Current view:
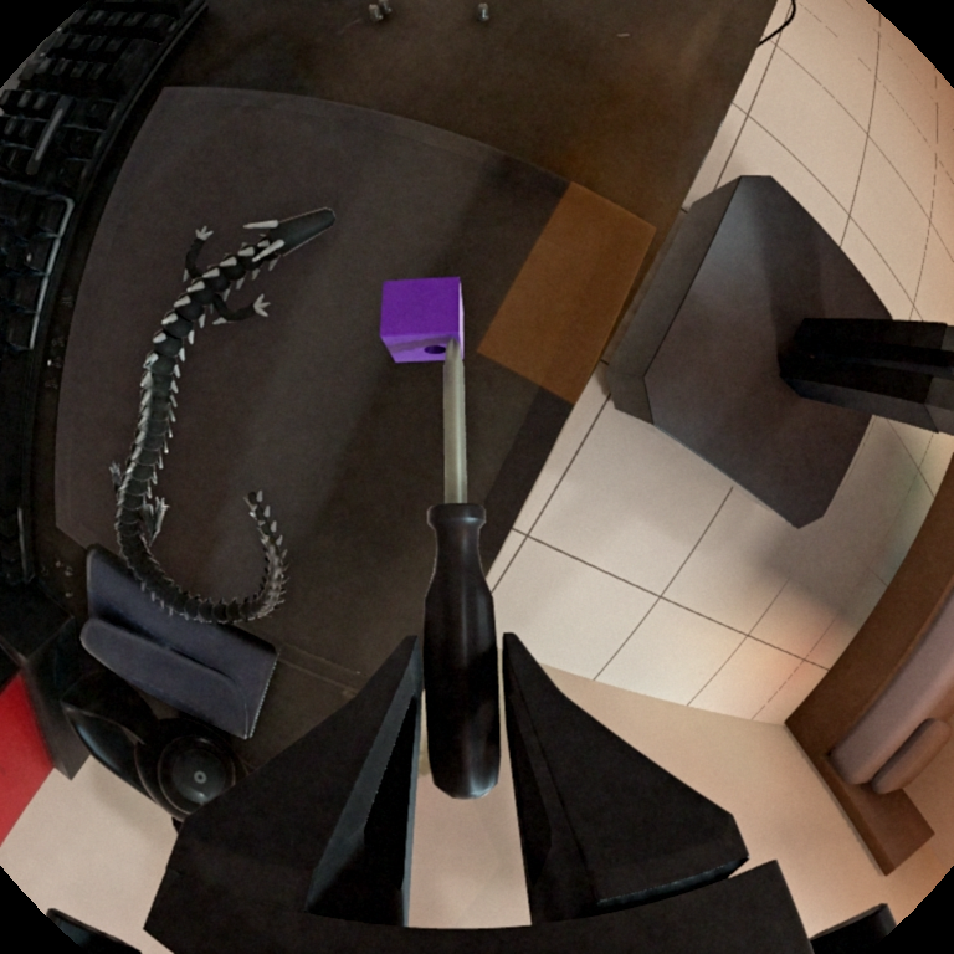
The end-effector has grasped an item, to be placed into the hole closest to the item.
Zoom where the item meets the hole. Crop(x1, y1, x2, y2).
crop(390, 280, 540, 430)
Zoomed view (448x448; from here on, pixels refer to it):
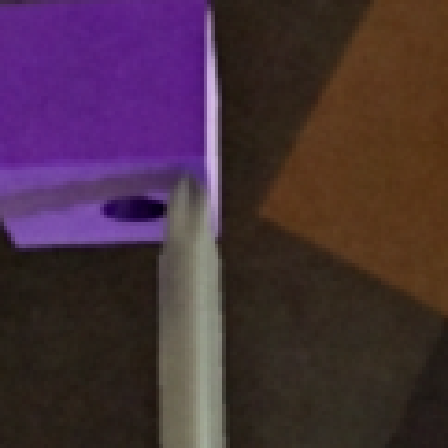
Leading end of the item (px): [188, 176]
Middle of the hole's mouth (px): [135, 210]
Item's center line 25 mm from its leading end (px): [191, 397]
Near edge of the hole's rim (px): [134, 197]
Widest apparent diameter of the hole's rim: 70 px
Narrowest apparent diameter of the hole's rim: 25 px
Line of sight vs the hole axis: 69°
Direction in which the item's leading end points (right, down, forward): [-0.03, -0.97, 0.26]
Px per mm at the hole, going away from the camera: 3.3

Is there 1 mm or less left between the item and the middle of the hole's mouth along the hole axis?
Yes
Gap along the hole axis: 0.2 mm
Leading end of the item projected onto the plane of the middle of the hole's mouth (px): [188, 174]

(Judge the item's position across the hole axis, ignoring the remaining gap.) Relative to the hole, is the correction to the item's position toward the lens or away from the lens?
Away from the lens

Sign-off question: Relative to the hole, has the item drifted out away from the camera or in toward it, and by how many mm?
In toward the camera, 10.2 mm

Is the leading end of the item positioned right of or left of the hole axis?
Right

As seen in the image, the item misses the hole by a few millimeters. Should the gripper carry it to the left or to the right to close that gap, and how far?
To the left, 5.6 mm

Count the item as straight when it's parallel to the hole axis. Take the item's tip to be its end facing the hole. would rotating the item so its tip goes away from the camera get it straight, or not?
no
